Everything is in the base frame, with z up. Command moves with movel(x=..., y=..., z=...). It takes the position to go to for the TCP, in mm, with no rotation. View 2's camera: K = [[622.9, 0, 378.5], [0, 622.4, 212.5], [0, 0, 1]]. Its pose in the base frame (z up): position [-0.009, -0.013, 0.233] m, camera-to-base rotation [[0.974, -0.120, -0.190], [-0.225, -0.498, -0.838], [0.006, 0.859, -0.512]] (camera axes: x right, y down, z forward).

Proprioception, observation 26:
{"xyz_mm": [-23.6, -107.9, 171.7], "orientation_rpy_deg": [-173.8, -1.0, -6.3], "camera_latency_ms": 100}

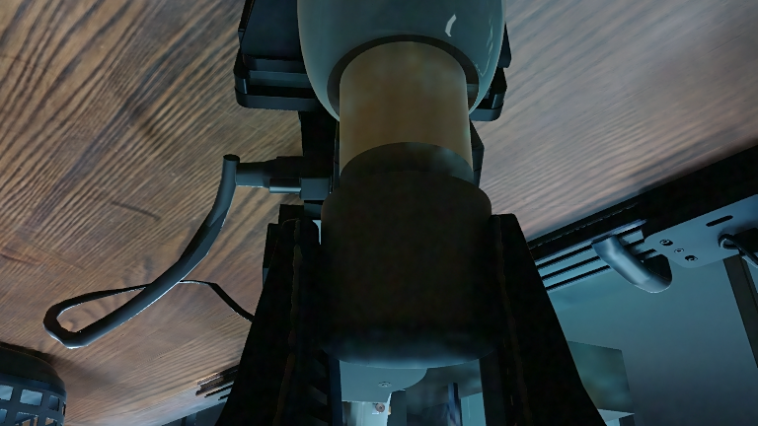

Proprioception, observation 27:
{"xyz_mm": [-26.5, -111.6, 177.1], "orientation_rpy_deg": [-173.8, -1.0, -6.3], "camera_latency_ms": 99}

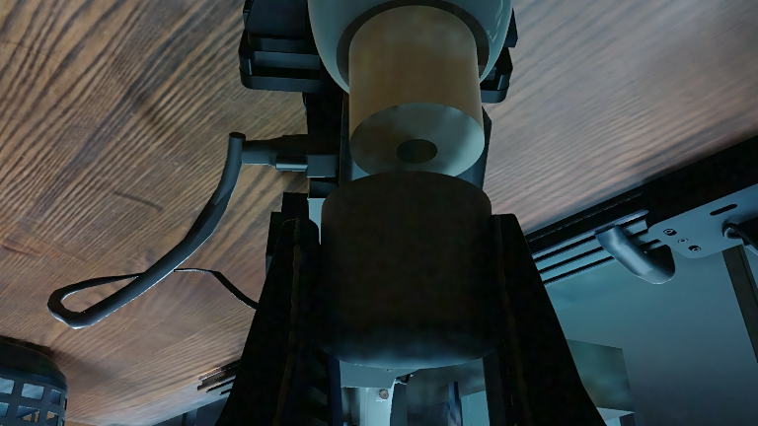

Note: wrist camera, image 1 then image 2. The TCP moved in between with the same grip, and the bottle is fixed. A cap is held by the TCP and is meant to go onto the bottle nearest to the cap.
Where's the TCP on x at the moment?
-26.5
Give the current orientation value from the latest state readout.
[-173.8, -1.0, -6.3]
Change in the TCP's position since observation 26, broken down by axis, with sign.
[-2.9, -3.7, 5.4]
